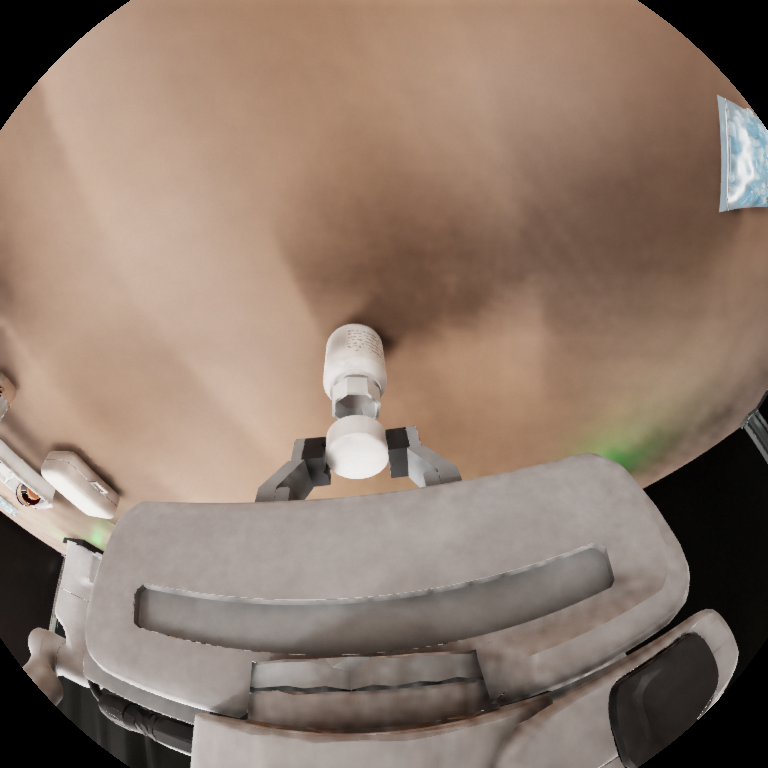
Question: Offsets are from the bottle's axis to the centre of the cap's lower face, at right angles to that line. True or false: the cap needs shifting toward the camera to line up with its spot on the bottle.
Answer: True
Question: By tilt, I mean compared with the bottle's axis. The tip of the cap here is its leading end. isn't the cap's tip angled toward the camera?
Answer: no
